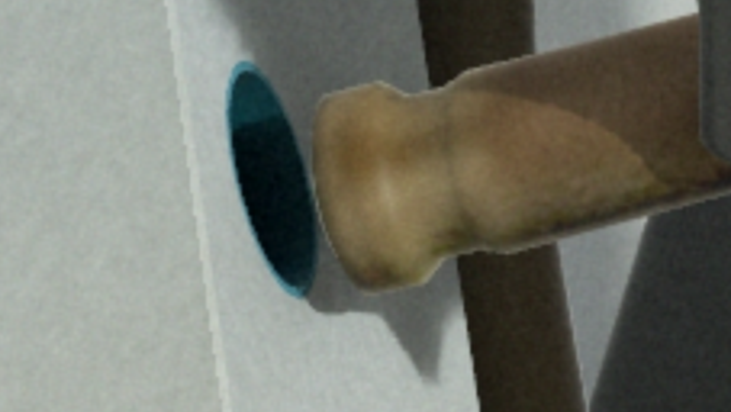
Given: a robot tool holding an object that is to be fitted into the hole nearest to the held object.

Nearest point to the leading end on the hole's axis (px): (320, 165)
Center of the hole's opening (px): (272, 179)
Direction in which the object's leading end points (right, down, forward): [-0.91, 0.25, 0.32]
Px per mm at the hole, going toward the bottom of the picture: 13.7
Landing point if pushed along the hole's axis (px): (287, 211)
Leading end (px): (335, 198)
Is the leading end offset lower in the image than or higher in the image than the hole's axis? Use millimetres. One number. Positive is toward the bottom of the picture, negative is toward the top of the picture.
2.6
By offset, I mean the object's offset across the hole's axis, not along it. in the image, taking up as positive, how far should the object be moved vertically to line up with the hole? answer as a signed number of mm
+2.6 mm
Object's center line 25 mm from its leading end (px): (655, 115)
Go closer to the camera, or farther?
Closer.
